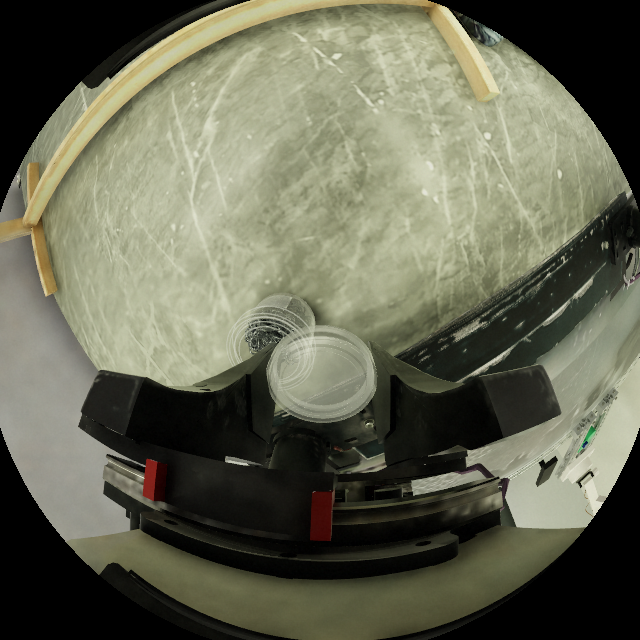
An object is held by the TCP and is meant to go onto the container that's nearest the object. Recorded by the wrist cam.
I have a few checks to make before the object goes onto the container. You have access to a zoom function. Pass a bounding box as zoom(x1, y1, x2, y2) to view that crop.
zoom(200, 240, 480, 520)
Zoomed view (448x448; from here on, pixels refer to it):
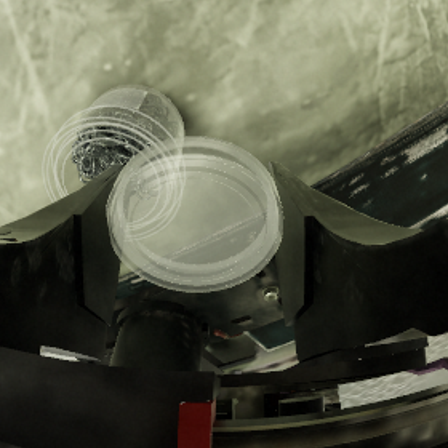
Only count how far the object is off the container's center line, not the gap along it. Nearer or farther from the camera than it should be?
nearer
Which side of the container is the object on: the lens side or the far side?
the lens side
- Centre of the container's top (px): [109, 185]
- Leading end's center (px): [195, 211]
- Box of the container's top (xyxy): [53, 130, 168, 232]
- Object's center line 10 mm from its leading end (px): [193, 229]
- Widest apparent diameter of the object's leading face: 167 px
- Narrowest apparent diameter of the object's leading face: 135 px
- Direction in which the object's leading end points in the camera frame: [0.05, -0.39, 0.92]
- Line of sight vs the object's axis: 36.0°
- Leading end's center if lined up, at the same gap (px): [97, 209]
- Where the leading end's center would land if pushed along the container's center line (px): [197, 186]
